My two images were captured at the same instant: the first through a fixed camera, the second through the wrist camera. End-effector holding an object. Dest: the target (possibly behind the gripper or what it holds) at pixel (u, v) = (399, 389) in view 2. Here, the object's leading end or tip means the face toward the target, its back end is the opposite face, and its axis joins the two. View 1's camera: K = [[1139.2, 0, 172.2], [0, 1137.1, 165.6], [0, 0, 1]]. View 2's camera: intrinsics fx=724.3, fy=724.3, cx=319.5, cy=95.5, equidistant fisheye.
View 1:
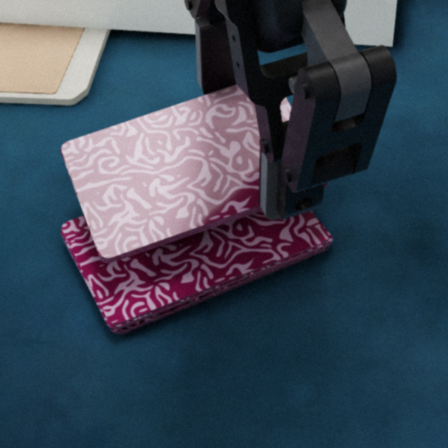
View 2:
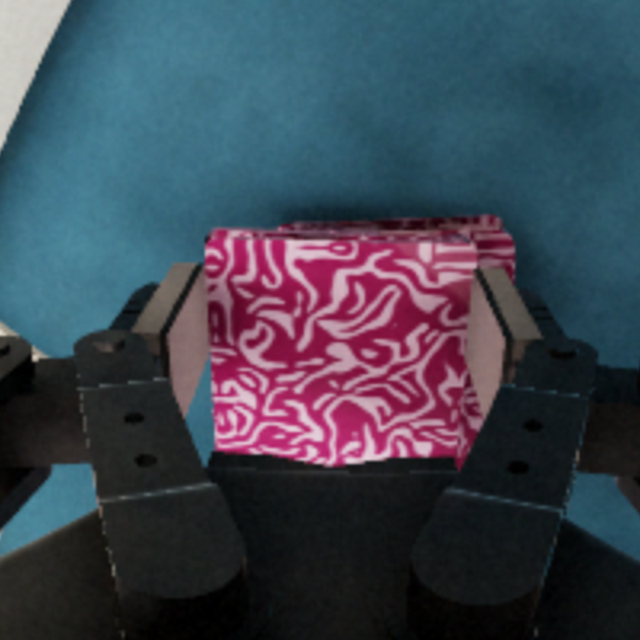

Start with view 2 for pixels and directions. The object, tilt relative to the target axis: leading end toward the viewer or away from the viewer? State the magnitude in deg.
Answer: 1° toward
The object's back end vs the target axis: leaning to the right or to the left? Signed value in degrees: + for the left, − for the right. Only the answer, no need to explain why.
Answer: -10
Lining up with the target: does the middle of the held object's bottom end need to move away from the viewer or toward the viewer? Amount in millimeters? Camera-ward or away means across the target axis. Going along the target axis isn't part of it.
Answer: 4 mm away
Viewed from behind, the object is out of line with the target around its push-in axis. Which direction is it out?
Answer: Clockwise
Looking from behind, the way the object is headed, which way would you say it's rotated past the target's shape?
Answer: Clockwise.
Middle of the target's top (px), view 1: [192, 232]
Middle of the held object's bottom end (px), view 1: [192, 167]
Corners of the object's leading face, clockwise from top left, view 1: [60, 149], [273, 79], [332, 187], [102, 266]
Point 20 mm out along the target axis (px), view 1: [186, 193]
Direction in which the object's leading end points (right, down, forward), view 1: [0.11, 0.61, 0.79]
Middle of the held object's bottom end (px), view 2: [334, 399]
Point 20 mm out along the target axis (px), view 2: [390, 432]
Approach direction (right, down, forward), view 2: [0.20, -0.14, 0.97]
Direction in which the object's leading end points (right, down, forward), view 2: [0.04, -0.20, 0.98]
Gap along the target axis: 19 mm
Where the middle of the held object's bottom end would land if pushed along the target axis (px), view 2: [347, 362]
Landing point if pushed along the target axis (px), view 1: [197, 203]
